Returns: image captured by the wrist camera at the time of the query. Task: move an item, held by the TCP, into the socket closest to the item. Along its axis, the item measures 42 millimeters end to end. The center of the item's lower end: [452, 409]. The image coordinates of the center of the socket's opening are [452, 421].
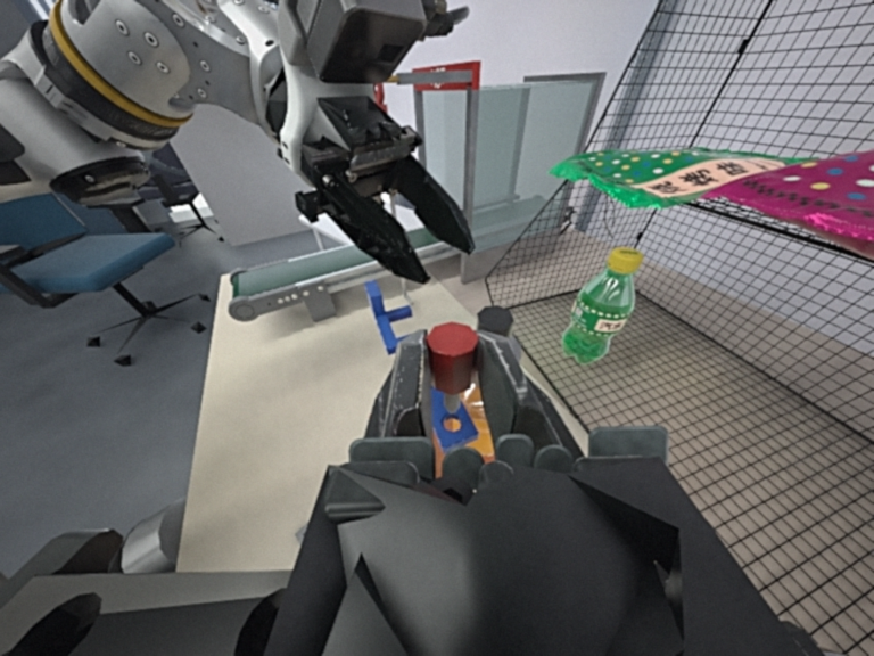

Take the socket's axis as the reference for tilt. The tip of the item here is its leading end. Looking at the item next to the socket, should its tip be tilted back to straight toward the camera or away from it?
Its tip should be tilted back away from the camera.
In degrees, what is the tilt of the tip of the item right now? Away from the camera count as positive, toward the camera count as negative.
-5°
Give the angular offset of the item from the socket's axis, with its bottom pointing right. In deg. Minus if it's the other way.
0
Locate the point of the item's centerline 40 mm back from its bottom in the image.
[452, 341]
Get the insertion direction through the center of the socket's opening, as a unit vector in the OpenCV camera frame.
[0.03, 0.73, 0.68]
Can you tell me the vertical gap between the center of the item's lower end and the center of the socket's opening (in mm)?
11 mm
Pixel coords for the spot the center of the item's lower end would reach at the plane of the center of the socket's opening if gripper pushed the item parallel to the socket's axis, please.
[451, 421]
